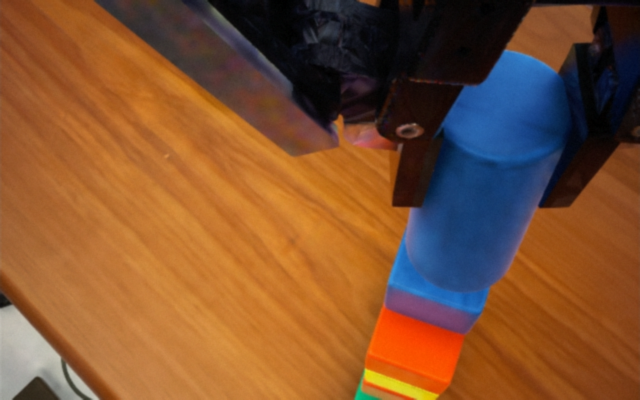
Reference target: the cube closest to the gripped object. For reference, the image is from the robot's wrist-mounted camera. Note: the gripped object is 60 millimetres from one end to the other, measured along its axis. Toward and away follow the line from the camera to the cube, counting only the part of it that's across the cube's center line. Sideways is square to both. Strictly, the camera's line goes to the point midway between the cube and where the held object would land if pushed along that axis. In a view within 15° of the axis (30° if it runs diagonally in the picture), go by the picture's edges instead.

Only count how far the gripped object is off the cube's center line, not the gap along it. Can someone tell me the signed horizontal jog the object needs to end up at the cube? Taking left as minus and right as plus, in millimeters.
-2 mm
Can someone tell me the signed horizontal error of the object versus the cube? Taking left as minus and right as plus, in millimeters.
+2 mm
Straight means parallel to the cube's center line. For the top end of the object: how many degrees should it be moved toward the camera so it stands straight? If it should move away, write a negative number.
+9°
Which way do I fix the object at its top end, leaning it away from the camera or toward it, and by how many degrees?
Toward the camera, 9°
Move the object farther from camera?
Yes
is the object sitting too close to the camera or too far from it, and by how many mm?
too close to the camera, 3 mm
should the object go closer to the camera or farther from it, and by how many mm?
farther from the camera, 3 mm
